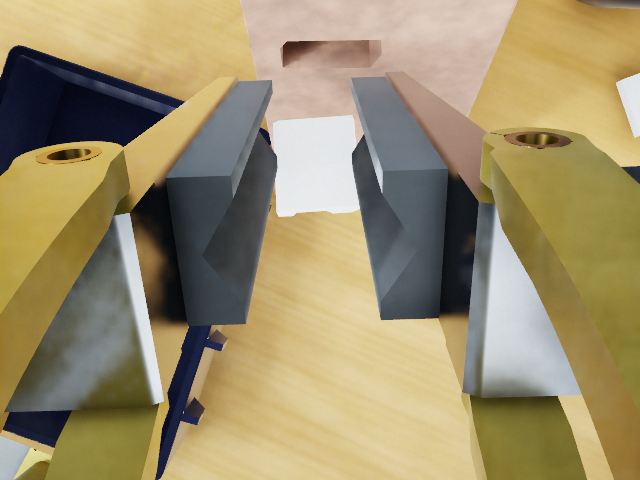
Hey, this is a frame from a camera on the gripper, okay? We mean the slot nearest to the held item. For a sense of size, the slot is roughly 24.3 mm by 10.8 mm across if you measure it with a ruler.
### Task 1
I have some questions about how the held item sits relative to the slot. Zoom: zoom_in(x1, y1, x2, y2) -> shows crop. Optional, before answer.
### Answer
zoom_in(150, 0, 440, 290)
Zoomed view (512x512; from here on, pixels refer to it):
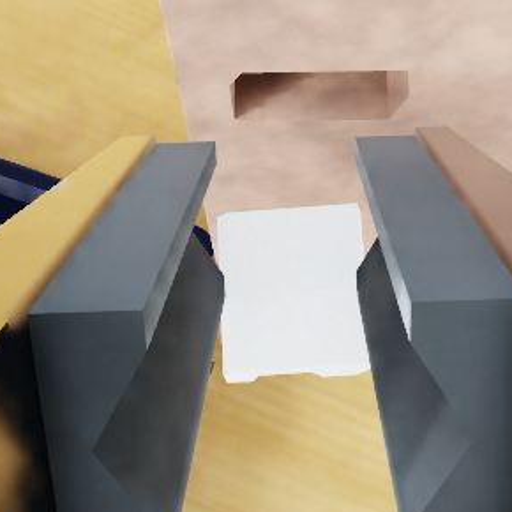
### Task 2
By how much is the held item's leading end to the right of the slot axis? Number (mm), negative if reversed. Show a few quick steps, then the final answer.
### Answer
Leading end at (289, 217), slot at (320, 97)
Gap along the axis ≈ 15.2 mm
Pushed straight in, it lands at (289, 122)
Its miss has a component of 30.8 px left
Scale that way ≈ 7.2 px/mm
Offset = 30.8 / 7.2 = 4.3 mm
Answer: -4.3
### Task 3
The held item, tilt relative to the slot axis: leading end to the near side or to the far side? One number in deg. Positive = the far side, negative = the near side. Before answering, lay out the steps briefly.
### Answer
If it were straight, the held item would be seen about 60° from end-on
It's seen about 67° from end-on
Its rear end leans 67 - 60 = 7° to the far side, so its leading end points to the near side
Answer: -7
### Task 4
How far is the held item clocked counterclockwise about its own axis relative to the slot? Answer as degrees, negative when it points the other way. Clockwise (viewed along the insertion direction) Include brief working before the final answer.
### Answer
Across its leading end, its midline runs from (218, 222) to (360, 212)
Matched to the slot, that would run from (218, 221) to (360, 212)
So it's rolled about 2° counterclockwise
Answer: 2
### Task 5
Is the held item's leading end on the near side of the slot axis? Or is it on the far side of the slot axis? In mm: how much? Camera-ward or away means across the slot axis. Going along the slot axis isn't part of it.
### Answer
5.7 mm to the far side
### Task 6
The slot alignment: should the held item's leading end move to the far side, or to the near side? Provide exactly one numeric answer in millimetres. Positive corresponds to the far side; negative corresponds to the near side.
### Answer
-5.7
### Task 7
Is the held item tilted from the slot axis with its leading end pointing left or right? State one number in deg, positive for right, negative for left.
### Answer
-3
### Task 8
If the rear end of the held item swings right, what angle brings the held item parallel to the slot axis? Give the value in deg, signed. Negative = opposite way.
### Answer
-3
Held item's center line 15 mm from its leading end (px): (295, 322)
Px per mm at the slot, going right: 7.3
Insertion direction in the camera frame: [0.00, -0.95, 0.31]
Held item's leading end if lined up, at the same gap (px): (321, 195)
